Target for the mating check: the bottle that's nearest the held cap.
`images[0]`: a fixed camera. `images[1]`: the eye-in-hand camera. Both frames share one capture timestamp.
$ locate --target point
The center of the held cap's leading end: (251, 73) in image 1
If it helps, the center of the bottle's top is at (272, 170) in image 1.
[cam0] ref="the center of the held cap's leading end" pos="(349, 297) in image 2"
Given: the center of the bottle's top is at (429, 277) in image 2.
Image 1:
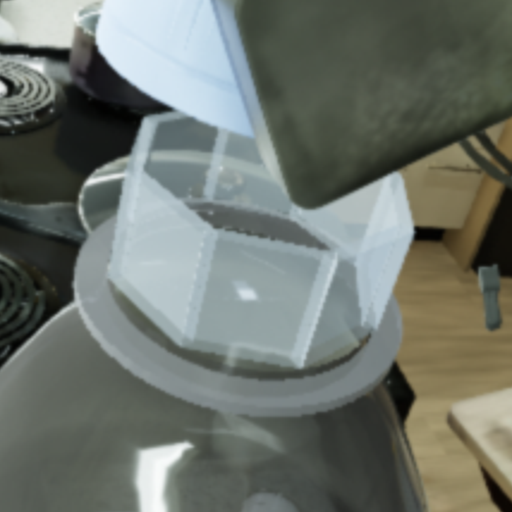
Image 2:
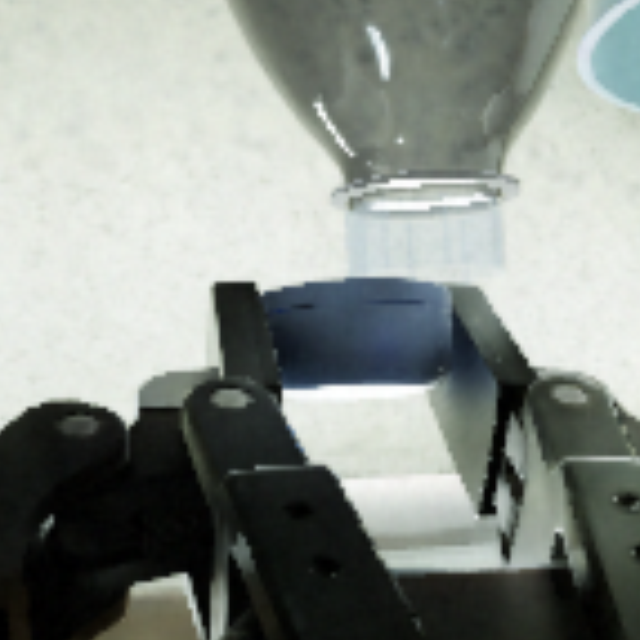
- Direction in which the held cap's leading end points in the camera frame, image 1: [-0.39, 0.80, 0.45]
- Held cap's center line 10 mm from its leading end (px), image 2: (352, 359)
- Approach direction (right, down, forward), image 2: [-0.02, -1.00, 0.09]
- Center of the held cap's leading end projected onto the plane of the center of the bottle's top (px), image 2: (349, 276)
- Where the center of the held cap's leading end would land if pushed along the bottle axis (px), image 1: (244, 102)
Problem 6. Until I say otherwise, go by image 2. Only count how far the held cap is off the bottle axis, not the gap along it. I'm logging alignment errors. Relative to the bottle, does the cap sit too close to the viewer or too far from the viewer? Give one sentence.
It sits too close to the viewer.
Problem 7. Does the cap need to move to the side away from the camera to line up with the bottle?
Yes
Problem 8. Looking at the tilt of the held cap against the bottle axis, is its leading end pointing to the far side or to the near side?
Far side
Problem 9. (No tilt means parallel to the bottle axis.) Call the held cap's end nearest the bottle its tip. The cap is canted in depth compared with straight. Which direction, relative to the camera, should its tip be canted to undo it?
Toward the camera
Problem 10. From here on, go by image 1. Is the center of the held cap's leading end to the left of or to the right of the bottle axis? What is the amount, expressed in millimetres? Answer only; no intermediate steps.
4.3 mm left
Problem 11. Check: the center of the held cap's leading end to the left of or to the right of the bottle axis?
Left
